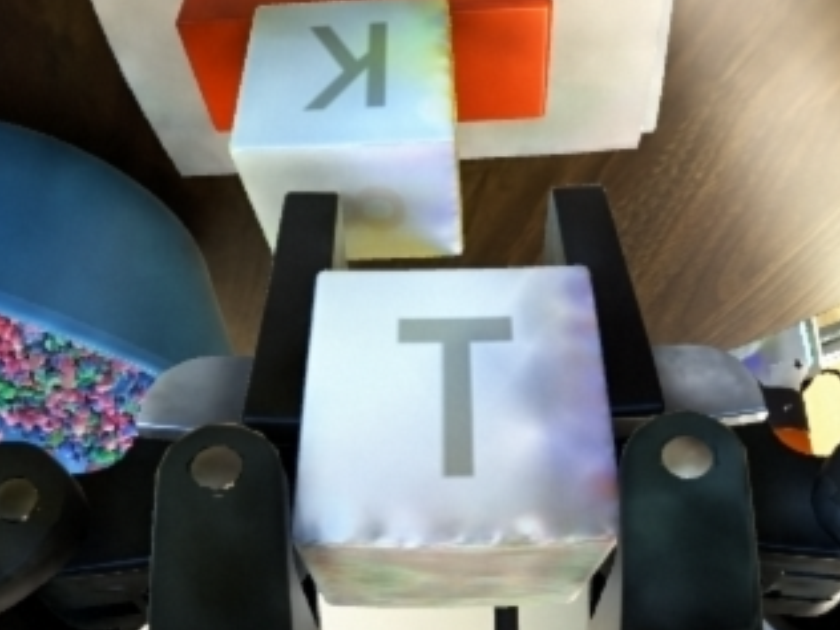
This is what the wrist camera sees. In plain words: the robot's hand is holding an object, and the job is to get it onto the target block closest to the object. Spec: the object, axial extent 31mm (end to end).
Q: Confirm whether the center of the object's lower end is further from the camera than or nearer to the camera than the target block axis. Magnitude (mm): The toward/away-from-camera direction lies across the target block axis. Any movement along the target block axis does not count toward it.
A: 5 mm nearer
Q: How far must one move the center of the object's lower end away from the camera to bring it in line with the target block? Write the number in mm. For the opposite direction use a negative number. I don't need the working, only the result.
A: 5
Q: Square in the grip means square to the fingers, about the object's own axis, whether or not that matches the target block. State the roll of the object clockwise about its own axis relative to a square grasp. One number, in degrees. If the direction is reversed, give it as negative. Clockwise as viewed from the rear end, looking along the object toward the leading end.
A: 1
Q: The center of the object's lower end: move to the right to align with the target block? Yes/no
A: no
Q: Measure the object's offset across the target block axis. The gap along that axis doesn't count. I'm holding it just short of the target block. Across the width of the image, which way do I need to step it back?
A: To the left.
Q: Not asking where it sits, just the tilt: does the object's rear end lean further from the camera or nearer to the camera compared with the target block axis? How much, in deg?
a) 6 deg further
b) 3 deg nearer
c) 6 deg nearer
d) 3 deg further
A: c
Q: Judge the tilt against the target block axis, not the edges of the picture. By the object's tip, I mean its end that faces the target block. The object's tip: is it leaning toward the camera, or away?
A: away
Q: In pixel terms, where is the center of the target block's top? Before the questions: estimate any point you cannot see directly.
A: [354, 210]
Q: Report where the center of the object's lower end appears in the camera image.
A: [450, 335]
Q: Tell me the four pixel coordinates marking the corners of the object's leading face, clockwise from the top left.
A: [315, 264], [590, 260], [557, 387], [339, 389]
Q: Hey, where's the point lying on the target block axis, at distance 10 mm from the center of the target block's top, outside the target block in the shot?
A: [351, 272]
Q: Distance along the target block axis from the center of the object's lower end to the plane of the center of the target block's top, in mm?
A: 21 mm
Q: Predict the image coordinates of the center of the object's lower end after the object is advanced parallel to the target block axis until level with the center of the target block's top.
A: [447, 193]
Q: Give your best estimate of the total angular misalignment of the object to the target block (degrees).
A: 7
